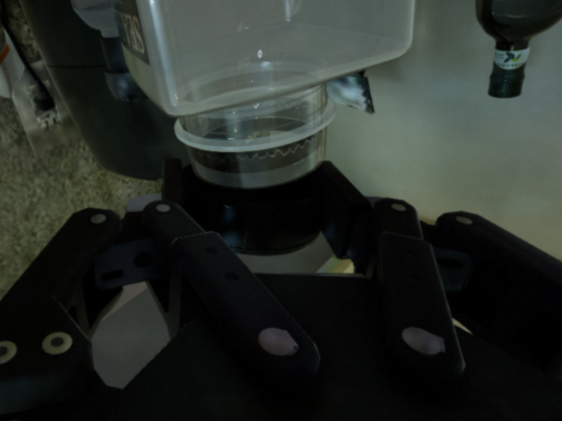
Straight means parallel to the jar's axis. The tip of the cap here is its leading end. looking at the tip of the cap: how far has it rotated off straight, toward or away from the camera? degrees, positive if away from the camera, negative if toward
+10.3°
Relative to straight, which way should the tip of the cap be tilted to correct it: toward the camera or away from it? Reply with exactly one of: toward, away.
toward
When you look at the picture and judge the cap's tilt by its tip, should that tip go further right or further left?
The tip should go further left.
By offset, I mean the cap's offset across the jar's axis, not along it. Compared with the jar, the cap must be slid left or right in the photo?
Right
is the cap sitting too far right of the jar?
no
